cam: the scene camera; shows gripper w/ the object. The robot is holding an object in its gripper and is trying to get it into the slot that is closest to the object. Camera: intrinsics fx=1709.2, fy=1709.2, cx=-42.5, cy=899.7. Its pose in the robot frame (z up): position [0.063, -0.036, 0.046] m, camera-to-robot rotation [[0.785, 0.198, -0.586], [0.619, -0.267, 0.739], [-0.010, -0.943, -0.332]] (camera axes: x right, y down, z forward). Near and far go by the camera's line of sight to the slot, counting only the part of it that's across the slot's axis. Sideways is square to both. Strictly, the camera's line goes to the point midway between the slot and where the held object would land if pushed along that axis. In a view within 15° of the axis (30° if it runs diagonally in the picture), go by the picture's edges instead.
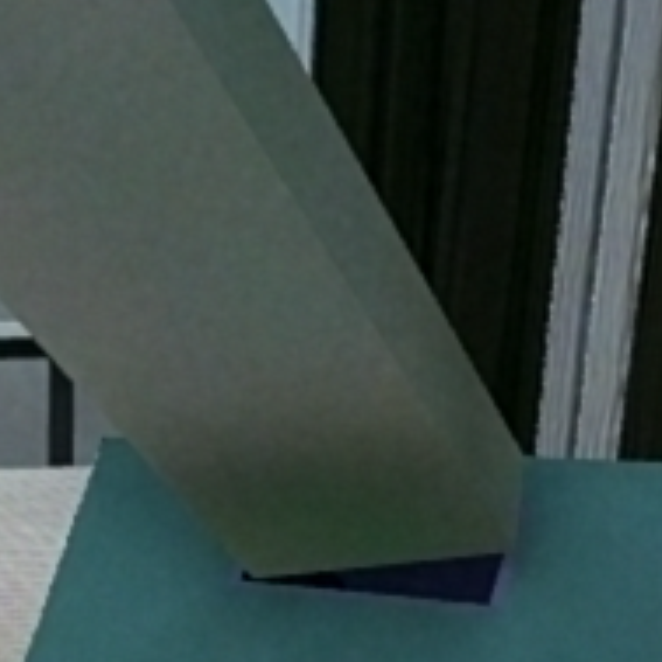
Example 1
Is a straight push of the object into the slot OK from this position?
No. Roll the object 11.0 degrees clockwise, as seen from its tail end. Move the object 2 mm left and 2 mm to the far side. Then guide it straight in.
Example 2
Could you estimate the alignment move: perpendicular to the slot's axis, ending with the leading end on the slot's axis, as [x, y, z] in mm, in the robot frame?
[-2.4, -0.1, -0.1]
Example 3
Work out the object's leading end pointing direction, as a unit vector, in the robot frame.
[0.01, 0.84, -0.54]
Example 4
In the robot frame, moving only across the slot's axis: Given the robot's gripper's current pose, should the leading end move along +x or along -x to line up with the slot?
-x
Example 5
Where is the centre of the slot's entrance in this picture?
(373, 545)
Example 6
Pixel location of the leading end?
(384, 521)
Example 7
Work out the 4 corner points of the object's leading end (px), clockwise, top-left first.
(265, 493), (525, 459), (516, 552), (253, 578)
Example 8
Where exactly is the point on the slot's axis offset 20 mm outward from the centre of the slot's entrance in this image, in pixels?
(283, 421)
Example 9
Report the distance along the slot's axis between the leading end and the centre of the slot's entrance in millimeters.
4 mm
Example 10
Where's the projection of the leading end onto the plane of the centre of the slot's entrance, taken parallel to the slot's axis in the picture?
(402, 546)
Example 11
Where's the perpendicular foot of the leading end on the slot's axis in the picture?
(355, 520)
